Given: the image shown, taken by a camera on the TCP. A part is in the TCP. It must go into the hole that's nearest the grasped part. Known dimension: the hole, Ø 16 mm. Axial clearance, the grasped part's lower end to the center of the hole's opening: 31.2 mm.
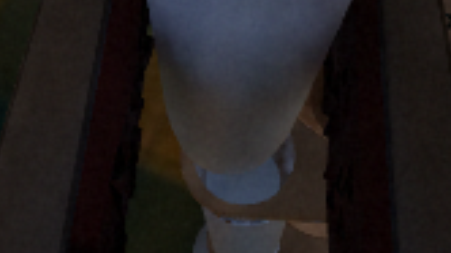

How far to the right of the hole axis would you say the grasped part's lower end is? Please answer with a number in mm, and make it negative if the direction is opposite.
-2.6

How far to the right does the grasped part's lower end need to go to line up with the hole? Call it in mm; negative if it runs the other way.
2.6

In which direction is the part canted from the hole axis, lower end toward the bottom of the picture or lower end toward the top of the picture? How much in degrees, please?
1 degree up

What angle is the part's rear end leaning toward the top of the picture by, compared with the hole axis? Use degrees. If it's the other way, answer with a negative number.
-1
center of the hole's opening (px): [244, 154]
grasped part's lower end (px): [229, 121]
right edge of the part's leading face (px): [283, 121]
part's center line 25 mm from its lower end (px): [233, 88]
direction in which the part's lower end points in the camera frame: [-0.04, 0.21, 0.98]
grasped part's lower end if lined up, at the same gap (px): [247, 117]
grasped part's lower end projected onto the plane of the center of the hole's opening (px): [228, 157]
